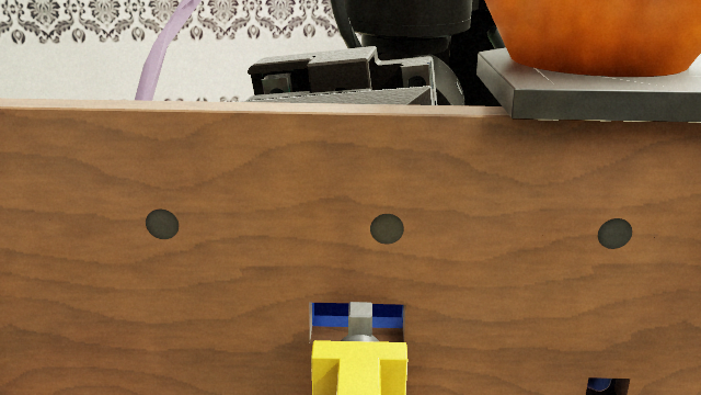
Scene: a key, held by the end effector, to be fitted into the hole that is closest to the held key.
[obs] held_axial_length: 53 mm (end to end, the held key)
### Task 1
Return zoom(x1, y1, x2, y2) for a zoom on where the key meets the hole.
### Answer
zoom(270, 225, 440, 395)
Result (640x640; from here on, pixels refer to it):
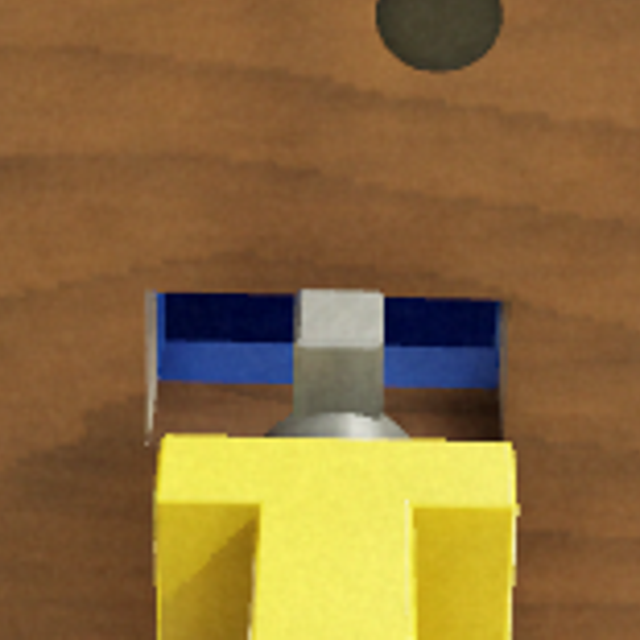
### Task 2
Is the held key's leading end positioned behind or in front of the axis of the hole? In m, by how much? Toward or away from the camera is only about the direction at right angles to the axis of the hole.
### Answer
0.0021 m in front
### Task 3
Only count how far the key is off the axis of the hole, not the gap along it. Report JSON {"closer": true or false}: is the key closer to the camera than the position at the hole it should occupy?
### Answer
{"closer": true}
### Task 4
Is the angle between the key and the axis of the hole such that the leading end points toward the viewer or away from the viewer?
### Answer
Toward
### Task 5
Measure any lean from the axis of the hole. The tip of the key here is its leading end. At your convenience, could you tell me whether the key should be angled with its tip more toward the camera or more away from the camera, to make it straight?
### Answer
Away
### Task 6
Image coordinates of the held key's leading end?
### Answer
[337, 424]
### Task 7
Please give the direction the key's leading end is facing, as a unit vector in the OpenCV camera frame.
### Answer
[0.02, -0.48, 0.88]
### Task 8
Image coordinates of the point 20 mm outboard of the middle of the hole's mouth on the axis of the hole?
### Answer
[318, 635]
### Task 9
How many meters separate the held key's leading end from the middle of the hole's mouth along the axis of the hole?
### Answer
0.0074 m
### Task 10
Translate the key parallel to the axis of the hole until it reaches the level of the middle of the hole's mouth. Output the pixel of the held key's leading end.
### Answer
[340, 337]
